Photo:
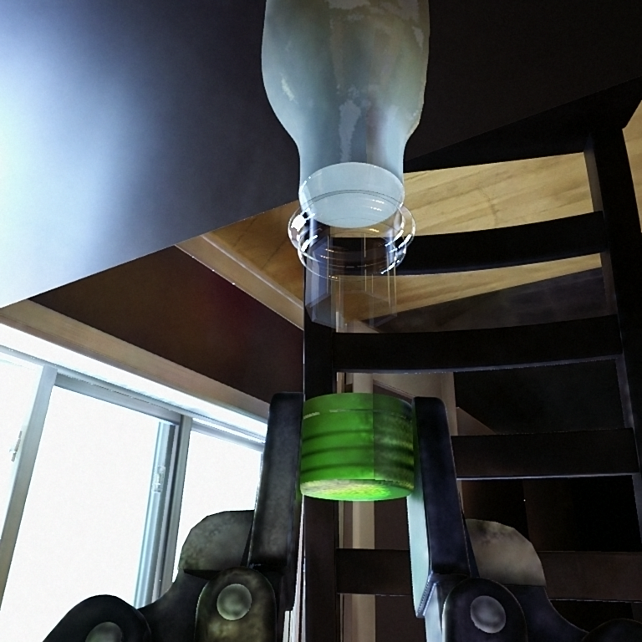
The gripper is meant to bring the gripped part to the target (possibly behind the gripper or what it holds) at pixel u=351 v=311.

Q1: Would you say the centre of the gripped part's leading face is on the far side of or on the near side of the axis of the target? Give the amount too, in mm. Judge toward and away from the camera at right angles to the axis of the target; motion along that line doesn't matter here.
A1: far side, 11.2 mm
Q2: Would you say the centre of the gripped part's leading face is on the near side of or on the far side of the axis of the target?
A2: far side
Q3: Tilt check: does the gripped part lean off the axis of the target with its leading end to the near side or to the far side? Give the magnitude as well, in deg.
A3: far side, 1 degree
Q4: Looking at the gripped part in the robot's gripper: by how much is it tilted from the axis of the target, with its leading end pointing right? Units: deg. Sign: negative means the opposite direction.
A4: 0
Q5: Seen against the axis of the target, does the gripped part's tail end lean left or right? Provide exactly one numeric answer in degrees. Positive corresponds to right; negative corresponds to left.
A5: 0
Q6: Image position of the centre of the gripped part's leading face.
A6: [355, 410]
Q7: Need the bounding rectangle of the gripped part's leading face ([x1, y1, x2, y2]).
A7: [296, 392, 414, 425]
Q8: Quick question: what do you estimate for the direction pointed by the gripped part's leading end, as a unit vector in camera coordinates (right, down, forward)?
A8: [0.02, -0.90, 0.43]
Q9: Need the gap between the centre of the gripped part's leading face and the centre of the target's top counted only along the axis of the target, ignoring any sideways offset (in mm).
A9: 19.0 mm
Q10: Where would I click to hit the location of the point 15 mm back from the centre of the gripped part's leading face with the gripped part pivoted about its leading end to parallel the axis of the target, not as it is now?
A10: [355, 480]
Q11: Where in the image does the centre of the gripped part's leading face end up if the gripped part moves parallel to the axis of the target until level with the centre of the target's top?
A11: [354, 332]
